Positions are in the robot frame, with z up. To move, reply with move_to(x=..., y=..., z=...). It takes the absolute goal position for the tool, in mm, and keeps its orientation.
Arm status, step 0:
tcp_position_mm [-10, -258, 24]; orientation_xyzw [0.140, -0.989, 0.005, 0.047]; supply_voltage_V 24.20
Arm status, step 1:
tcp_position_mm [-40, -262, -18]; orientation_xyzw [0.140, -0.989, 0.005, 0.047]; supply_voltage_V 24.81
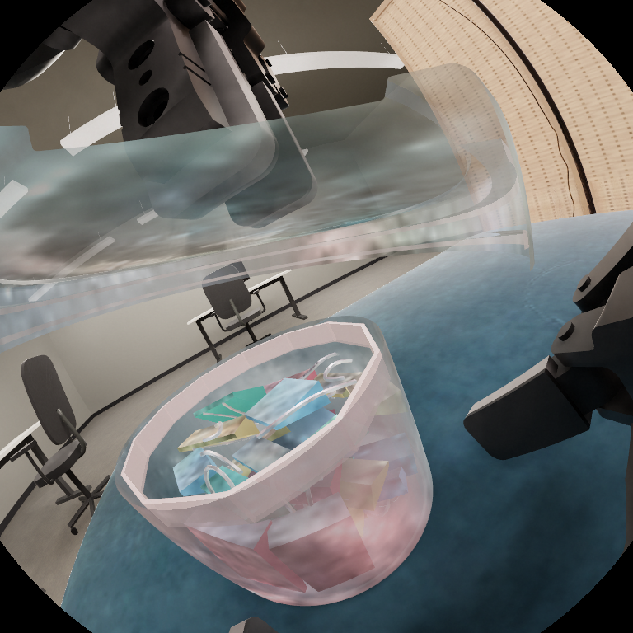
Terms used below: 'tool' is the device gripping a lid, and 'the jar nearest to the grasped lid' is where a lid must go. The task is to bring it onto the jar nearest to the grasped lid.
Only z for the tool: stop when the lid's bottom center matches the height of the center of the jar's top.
move_to(x=-40, y=-262, z=-47)

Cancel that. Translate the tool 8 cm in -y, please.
move_to(x=-40, y=-342, z=-18)
